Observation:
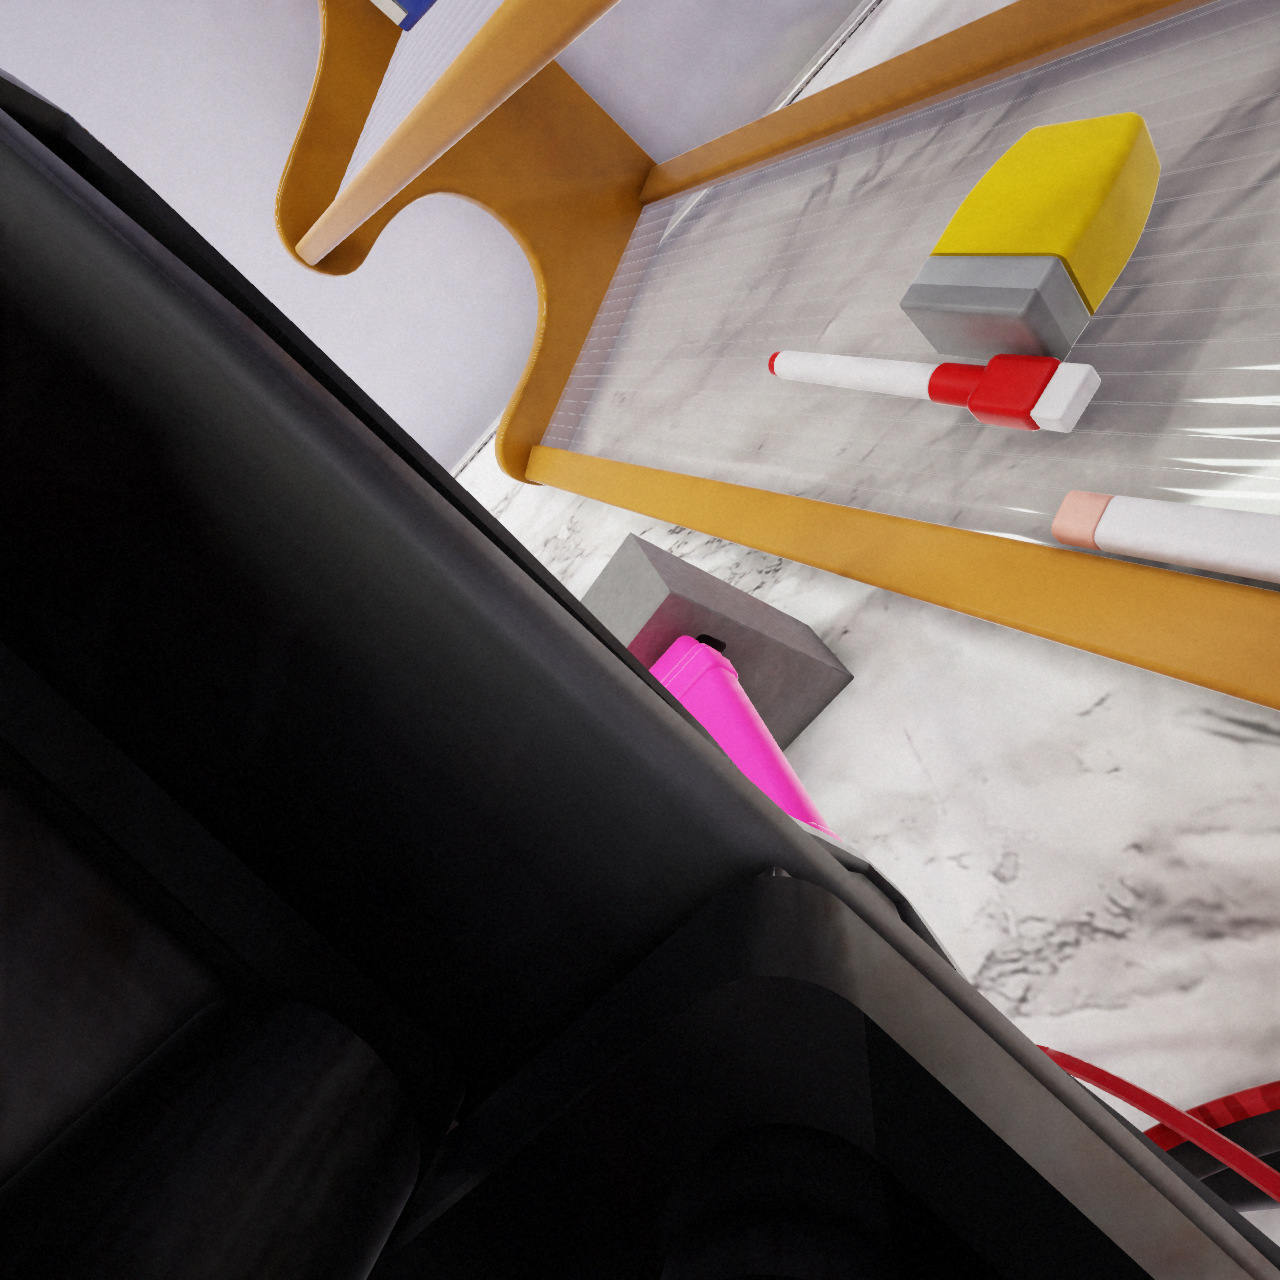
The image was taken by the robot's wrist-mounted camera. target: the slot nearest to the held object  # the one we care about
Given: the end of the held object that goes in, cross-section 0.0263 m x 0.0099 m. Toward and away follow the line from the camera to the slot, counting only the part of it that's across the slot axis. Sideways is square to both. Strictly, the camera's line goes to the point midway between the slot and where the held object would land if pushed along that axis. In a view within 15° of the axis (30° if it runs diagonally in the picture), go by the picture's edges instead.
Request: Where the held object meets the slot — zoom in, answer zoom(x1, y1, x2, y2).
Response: zoom(550, 540, 800, 790)
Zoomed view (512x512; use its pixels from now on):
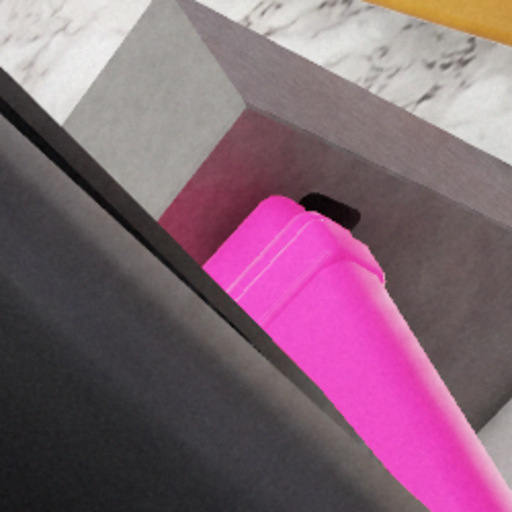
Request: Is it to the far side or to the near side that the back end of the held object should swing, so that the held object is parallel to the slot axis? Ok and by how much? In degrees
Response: 7 deg to the far side
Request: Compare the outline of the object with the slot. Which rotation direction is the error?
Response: Clockwise
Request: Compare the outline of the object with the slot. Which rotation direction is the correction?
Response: Counterclockwise
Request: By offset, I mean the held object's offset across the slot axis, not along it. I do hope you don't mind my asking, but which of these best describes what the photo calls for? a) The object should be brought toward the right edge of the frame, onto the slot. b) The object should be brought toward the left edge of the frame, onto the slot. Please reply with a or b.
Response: a
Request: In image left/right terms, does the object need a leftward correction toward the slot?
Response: No
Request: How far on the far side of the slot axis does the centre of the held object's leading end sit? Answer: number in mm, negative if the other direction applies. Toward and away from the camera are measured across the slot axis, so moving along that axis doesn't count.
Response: -9.9
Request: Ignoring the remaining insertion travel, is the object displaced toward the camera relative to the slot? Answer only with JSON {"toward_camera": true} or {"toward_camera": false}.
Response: {"toward_camera": true}
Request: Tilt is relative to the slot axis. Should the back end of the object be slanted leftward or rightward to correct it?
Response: It should be slanted rightward.
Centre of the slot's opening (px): (274, 278)
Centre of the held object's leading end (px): (240, 246)
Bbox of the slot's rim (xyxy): [183, 189, 366, 359]
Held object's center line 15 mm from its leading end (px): (278, 321)
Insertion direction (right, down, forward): [-0.35, -0.61, 0.71]
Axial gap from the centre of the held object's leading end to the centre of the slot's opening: 1.1 mm
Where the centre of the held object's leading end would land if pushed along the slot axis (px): (237, 241)
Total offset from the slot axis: 10.0 mm
